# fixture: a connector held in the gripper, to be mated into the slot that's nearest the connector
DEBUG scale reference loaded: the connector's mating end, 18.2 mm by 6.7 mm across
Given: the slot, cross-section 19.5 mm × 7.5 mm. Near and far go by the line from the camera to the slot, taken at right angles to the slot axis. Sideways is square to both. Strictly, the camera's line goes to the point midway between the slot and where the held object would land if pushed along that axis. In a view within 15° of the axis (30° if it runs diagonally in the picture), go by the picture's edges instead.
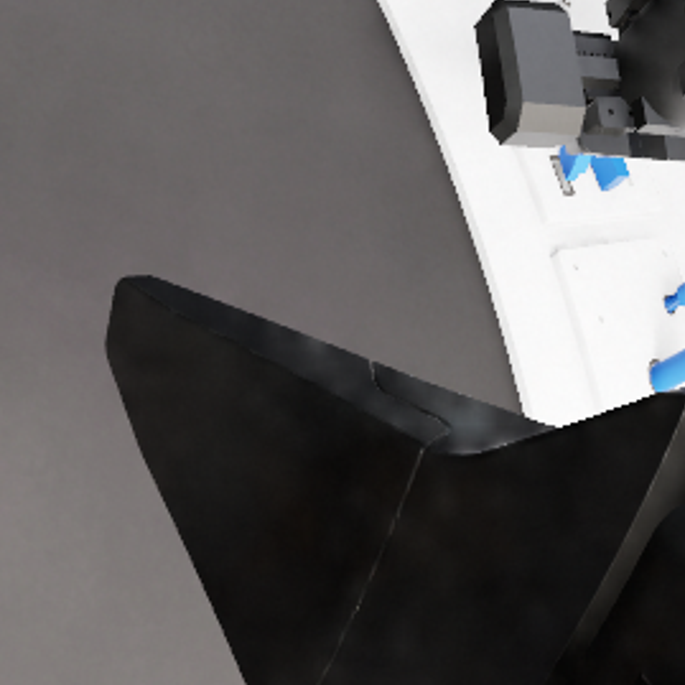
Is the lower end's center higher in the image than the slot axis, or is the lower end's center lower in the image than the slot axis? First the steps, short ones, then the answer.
Lower end at (566, 166), slot at (562, 175)
Gap along the axis ≈ 5.2 mm
Pushed straight in, it lands at (560, 170)
Its miss has a component of 4.5 px toward the top of the picture
Scale that way ≈ 1.84 px/mm
Offset = 4.5 / 1.84 = 2.4 mm
Final answer: higher
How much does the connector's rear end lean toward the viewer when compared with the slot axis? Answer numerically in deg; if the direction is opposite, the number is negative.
12
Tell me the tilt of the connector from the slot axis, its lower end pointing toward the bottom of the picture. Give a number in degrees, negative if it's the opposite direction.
10
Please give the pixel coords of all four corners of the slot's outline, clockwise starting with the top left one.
(551, 159), (559, 158), (572, 191), (564, 192)
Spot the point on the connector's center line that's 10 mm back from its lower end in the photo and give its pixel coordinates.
(573, 155)
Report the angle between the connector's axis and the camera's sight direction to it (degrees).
43°
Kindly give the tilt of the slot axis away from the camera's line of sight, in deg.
54°
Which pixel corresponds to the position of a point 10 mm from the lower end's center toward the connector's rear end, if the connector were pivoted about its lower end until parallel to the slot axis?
(577, 156)
